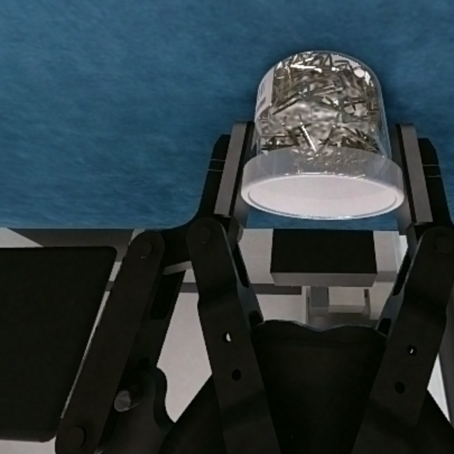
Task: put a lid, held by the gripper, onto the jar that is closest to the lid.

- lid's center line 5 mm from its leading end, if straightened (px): (321, 189)
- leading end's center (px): (321, 177)
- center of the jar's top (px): (320, 160)
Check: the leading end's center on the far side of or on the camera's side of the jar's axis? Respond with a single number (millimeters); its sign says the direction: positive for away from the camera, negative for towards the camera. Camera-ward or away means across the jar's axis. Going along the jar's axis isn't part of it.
-2.7
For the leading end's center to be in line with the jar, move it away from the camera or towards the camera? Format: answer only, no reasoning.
away
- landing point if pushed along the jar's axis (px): (321, 157)
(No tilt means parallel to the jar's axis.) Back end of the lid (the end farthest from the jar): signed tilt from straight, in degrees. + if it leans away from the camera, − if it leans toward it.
10°
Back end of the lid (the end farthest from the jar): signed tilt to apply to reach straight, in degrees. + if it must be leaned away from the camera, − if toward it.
-10°
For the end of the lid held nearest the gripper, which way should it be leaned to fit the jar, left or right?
right
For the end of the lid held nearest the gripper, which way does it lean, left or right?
left
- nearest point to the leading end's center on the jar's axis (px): (320, 180)
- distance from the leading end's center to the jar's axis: 2.7 mm
